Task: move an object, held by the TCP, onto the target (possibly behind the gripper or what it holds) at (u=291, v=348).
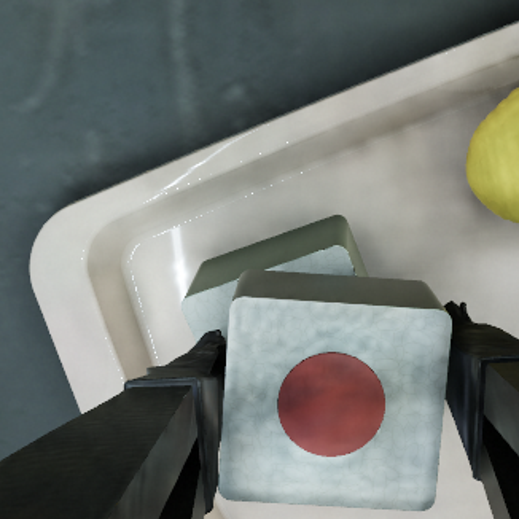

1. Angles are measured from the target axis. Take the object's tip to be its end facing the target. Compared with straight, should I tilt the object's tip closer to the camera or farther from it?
Closer to the camera.

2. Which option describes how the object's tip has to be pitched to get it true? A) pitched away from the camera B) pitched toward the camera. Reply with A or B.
B

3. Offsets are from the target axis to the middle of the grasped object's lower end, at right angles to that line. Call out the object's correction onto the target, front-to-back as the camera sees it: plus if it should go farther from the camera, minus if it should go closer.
+1.8 mm

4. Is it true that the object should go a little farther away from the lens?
Yes

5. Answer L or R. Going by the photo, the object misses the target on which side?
R

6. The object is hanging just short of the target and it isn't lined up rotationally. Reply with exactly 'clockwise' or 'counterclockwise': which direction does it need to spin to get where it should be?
counterclockwise

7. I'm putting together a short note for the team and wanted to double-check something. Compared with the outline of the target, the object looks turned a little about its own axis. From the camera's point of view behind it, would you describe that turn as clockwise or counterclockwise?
Clockwise

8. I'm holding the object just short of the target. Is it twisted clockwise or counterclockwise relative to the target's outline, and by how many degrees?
Clockwise, 25 degrees.

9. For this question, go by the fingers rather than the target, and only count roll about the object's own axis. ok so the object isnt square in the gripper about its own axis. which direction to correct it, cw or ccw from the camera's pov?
ccw

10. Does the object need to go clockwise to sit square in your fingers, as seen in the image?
No

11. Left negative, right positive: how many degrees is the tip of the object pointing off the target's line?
-3°

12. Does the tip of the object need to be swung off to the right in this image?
Yes.
